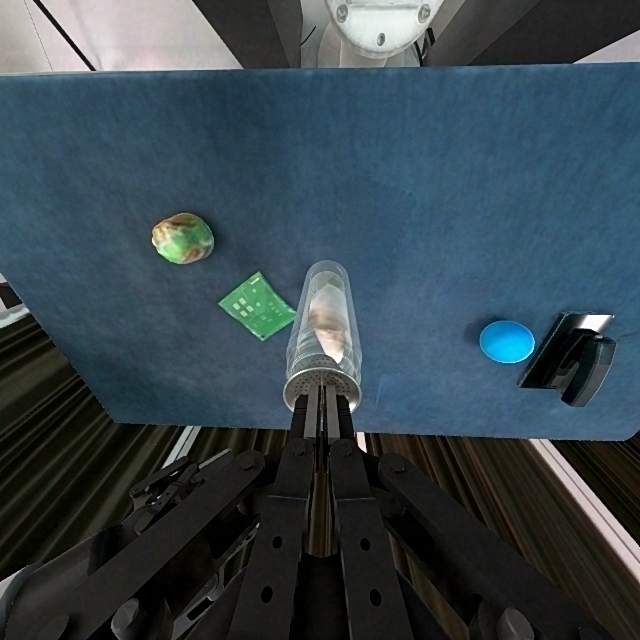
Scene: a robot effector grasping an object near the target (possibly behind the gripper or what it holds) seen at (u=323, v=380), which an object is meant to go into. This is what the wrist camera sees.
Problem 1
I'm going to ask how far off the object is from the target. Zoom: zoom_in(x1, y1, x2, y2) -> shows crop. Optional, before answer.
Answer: zoom_in(260, 270, 400, 410)
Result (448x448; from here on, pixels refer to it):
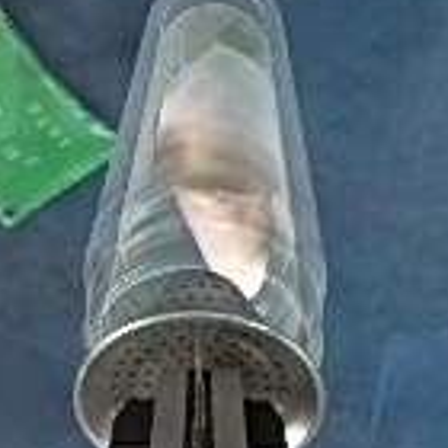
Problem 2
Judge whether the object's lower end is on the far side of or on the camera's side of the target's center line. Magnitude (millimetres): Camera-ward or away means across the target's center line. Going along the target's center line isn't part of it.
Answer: 16 mm to the camera's side
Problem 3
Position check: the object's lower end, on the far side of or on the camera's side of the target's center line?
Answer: Camera's side
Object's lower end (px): [200, 306]
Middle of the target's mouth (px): [201, 352]
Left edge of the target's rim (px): [95, 347]
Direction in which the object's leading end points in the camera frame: [0.02, -0.51, 0.86]
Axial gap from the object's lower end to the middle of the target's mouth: 2 mm
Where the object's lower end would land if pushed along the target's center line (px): [200, 301]
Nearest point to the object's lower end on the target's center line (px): [201, 358]
